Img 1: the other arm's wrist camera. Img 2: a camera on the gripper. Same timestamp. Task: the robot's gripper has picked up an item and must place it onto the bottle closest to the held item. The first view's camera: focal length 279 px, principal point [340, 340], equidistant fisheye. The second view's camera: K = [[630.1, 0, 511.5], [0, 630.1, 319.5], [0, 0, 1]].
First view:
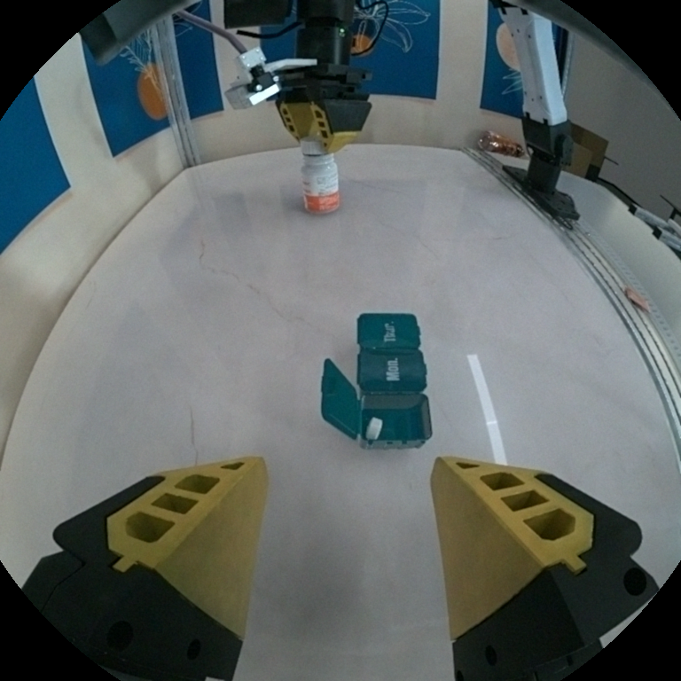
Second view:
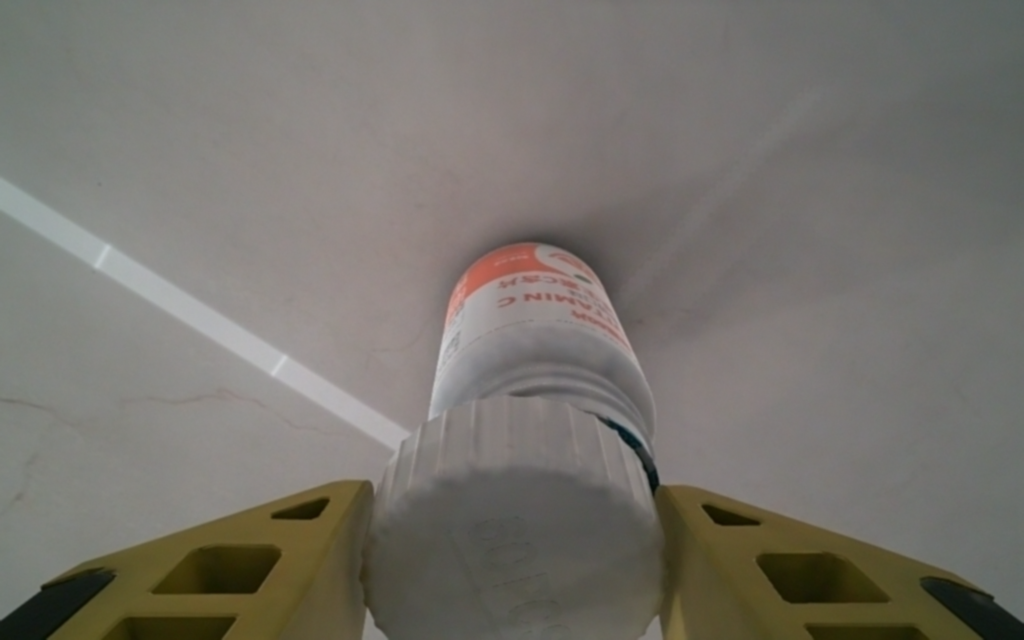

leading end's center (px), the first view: [319, 150]
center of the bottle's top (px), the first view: [317, 151]
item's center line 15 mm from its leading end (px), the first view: [318, 138]
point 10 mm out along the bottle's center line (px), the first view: [316, 143]
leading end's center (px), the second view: [513, 510]
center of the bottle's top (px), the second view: [551, 504]
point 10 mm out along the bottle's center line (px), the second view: [557, 549]
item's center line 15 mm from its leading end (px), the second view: [515, 588]
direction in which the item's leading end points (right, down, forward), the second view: [-0.02, -0.42, 0.91]
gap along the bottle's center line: 3.3 mm
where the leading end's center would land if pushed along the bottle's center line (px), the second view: [512, 496]
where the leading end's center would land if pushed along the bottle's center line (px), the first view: [319, 152]
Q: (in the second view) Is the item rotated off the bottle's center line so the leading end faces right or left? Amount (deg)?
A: right, 1°
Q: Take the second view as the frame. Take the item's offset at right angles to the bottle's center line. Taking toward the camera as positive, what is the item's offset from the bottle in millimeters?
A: 2.2 mm
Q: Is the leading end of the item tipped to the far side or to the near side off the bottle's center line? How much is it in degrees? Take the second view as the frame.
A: near side, 1°
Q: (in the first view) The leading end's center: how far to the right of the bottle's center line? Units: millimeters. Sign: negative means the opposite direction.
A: 2.3
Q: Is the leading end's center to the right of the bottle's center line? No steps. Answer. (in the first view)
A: yes
